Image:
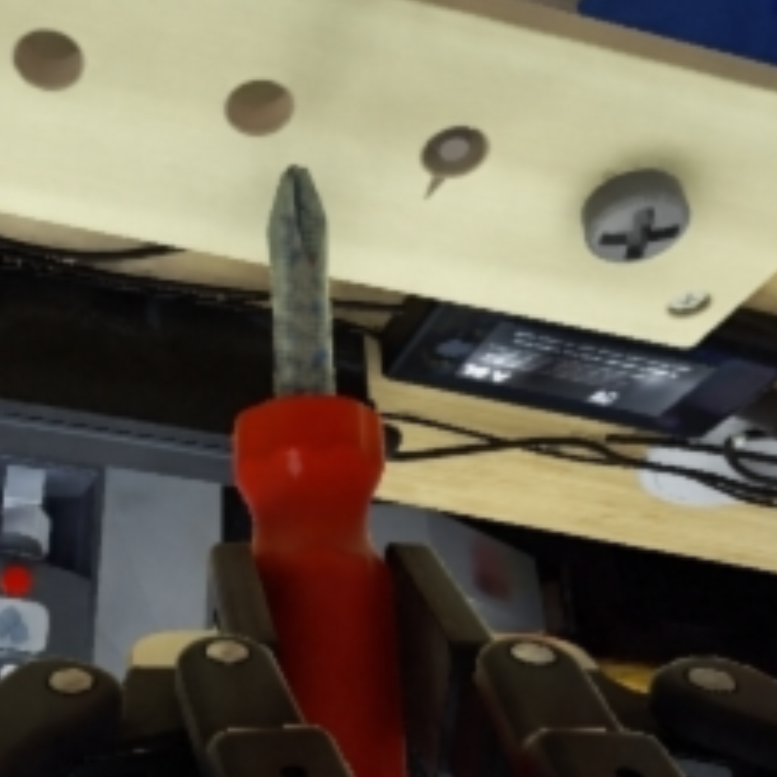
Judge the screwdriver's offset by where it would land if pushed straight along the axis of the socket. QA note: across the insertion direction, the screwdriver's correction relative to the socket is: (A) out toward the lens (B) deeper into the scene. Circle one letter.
A
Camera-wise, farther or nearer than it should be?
Farther
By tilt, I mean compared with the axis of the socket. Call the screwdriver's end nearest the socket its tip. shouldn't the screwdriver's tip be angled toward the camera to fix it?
no
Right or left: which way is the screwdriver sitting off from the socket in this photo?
right
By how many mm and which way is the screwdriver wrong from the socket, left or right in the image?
6 mm right
